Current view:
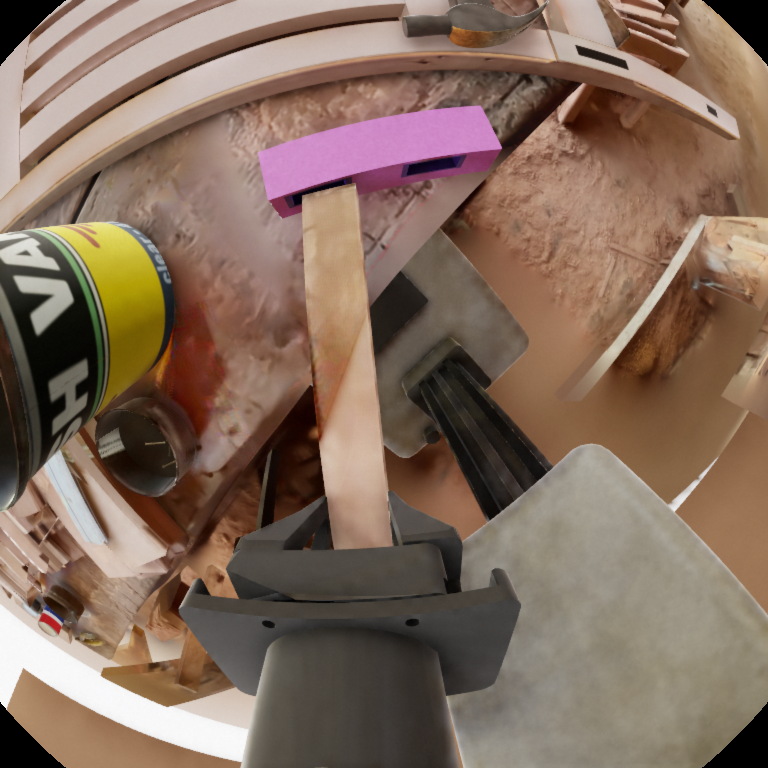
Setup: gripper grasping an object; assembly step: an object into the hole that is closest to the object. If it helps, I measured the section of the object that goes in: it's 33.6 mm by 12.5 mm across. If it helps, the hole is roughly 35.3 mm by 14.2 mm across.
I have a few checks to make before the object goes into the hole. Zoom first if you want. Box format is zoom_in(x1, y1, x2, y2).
zoom_in(230, 100, 490, 360)
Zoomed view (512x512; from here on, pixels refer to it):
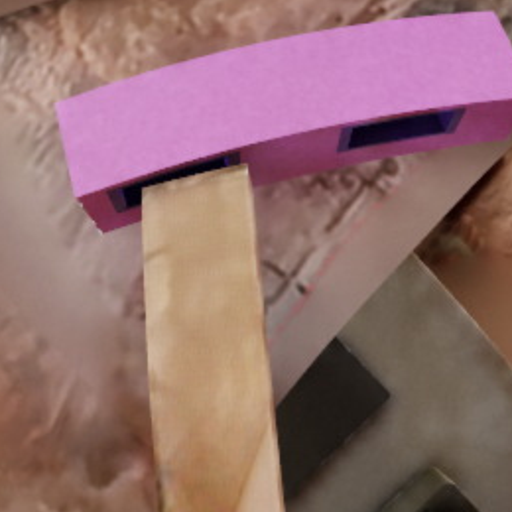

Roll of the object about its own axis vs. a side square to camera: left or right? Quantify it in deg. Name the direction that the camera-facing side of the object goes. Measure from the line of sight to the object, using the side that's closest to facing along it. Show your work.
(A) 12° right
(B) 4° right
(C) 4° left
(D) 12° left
Across its leading end, its midline runs from (146, 194) to (249, 173)
Square to the camera, that would run from (144, 188) to (250, 179)
So it's rolled about 12° left
Answer: D

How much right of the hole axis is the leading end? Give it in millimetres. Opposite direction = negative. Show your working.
Leading end at (197, 183), hole at (175, 182)
Gap along the axis ≈ 3.2 mm
Pushed straight in, it lands at (194, 175)
Its miss has a component of 20.6 px right
Scale that way ≈ 3.18 px/mm
Offset = 20.6 / 3.18 = 6.5 mm
Answer: 6.5

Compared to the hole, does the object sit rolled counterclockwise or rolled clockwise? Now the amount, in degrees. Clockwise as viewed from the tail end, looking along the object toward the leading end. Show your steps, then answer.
Across its leading end, its midline runs from (146, 194) to (249, 173)
Matched to the hole, that would run from (145, 191) to (250, 176)
So it's rolled about 6° counterclockwise
Answer: counterclockwise, 6°

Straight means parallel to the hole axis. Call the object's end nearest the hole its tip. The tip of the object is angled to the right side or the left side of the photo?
It is angled to the right side.

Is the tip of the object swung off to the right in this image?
Yes.

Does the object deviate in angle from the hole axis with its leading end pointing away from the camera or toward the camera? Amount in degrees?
away, 8°

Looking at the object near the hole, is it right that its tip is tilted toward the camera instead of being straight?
No
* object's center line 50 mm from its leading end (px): (208, 323)
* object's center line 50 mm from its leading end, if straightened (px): (238, 324)
